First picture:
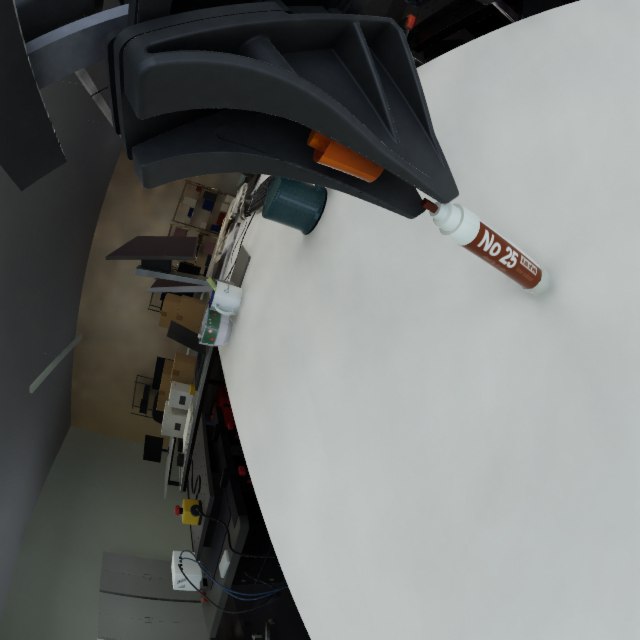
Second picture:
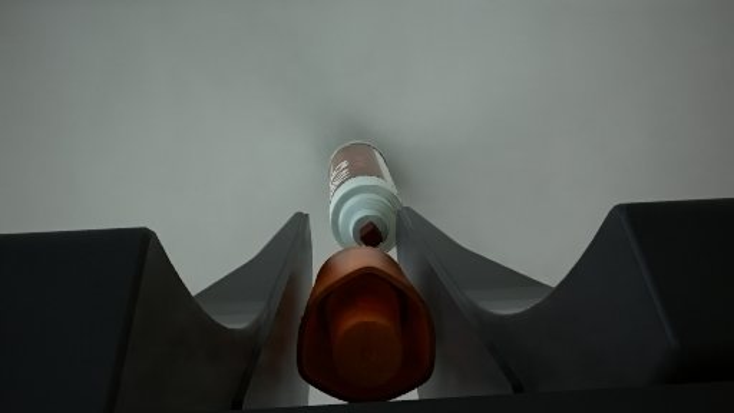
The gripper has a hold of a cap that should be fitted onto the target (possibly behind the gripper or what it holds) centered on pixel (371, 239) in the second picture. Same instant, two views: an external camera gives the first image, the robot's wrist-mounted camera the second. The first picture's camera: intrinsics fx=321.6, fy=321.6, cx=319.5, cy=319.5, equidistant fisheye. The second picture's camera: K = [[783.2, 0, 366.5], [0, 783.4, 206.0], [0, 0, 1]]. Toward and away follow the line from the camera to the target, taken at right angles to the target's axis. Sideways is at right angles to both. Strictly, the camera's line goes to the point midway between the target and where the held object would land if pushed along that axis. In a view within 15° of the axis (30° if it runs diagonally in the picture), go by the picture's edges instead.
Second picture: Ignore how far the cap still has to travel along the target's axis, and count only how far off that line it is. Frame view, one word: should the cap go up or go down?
up
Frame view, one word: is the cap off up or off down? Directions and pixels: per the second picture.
down
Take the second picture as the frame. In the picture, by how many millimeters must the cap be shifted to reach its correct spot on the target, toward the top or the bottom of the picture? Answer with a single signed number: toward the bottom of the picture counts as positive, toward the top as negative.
-2.1 mm
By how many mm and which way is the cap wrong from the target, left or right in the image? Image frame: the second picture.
3.1 mm left
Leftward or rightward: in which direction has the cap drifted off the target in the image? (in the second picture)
Leftward
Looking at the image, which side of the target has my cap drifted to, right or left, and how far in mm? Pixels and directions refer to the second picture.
Left, 3.1 mm
